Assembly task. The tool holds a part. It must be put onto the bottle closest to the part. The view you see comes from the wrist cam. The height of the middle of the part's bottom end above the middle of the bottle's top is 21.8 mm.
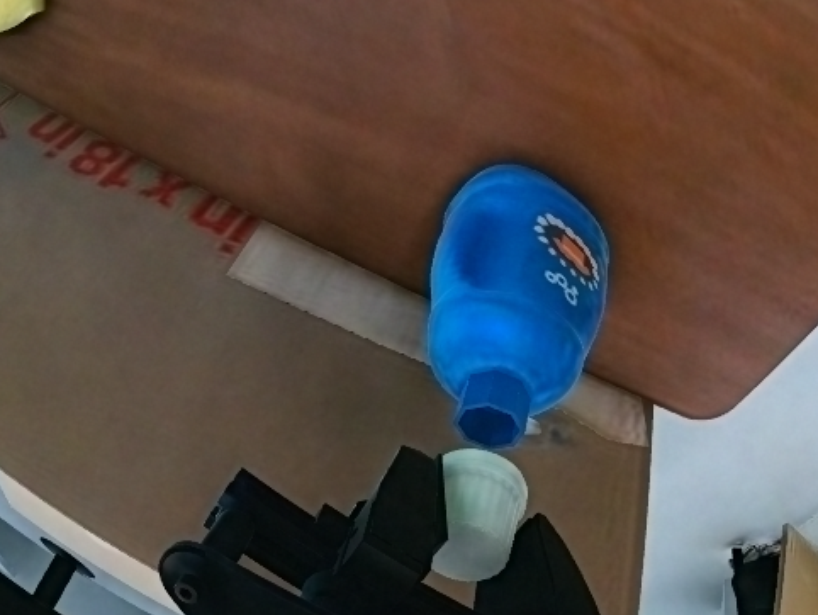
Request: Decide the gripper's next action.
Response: Swing the part's rear end 15° away from the camera, pivoting on its leading end. Shift the part 1.9 mm away from the camera. Then slide it straight on.

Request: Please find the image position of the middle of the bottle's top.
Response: (488, 427)

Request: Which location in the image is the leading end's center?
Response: (476, 486)

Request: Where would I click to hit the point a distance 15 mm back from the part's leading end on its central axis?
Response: (468, 527)

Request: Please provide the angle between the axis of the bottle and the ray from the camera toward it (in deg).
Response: 51

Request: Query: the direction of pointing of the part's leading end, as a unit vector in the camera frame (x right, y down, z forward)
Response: [0.09, -0.36, 0.93]

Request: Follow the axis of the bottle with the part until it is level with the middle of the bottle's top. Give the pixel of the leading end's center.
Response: (491, 423)

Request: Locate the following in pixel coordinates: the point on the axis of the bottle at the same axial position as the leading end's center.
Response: (474, 490)
